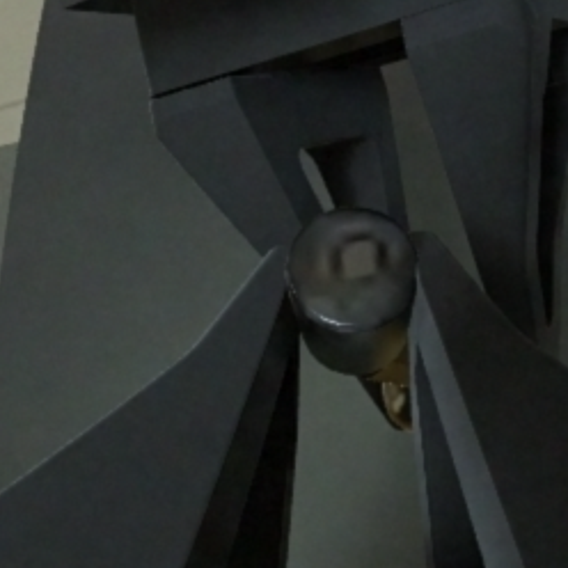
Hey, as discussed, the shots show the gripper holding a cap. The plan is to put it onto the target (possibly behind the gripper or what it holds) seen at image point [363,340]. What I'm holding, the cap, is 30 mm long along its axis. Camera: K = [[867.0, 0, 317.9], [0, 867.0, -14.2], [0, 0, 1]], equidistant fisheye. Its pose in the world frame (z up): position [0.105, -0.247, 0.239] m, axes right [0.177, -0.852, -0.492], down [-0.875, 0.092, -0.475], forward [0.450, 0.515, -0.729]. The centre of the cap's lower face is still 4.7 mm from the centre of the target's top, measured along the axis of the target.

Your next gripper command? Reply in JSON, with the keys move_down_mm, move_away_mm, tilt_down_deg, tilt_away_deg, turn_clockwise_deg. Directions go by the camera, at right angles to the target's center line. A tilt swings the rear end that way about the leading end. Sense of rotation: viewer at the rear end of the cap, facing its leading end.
{"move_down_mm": 1.9, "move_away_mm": 0.4, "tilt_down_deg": 12, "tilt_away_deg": 24, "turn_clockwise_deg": 0}

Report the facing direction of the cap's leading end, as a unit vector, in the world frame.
[-0.14, 0.43, -0.89]

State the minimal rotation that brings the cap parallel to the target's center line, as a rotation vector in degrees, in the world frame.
[-26, -8, 0]
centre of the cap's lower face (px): (355, 325)
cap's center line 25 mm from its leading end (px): (353, 277)
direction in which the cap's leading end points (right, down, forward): [0.05, 0.59, 0.81]
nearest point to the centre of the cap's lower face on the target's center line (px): (348, 336)
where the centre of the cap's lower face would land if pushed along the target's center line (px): (369, 329)
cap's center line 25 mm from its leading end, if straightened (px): (261, 292)
